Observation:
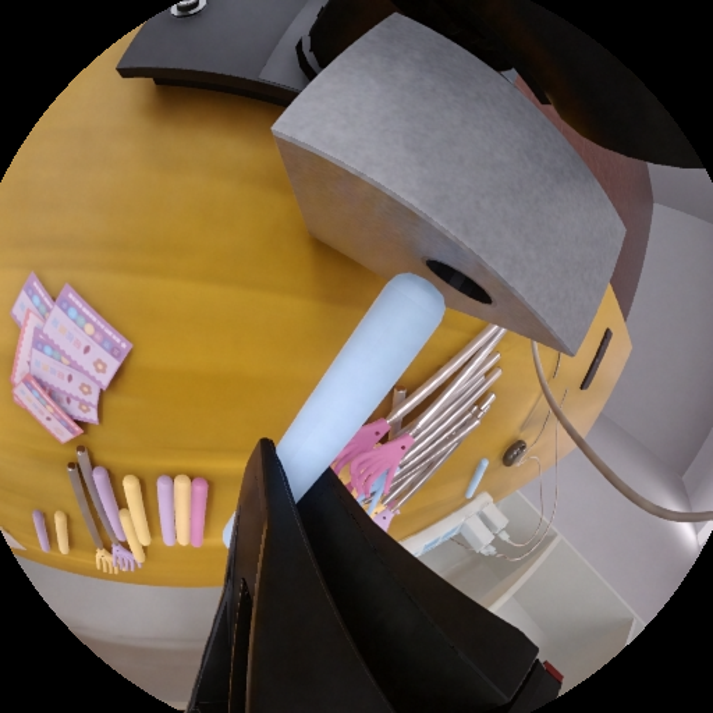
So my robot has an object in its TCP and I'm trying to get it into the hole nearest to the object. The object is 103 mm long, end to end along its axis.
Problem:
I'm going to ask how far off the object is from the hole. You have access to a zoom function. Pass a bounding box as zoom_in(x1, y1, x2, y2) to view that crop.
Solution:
zoom_in(260, 170, 600, 510)
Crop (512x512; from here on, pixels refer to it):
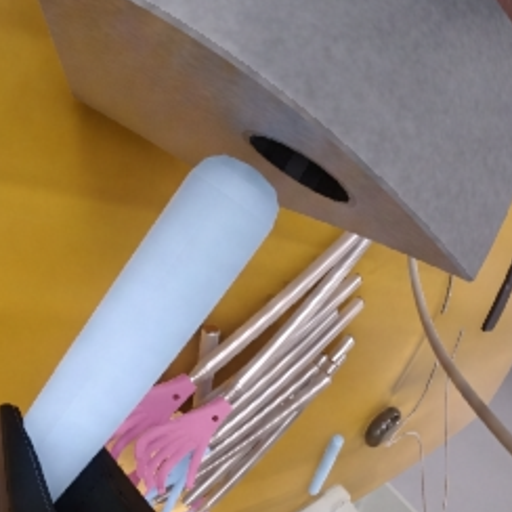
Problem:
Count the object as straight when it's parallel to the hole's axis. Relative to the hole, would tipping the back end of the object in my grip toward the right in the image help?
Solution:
Yes
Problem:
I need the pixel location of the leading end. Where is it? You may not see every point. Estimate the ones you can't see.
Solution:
(253, 169)
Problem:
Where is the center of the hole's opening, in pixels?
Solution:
(299, 169)
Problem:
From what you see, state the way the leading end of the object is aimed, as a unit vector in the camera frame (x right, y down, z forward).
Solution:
[0.56, -0.79, -0.24]
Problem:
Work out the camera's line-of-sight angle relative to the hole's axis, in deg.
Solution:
77°
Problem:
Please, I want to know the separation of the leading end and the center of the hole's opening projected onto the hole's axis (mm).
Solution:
3.6 mm
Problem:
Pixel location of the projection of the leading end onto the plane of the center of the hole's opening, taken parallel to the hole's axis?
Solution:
(266, 147)
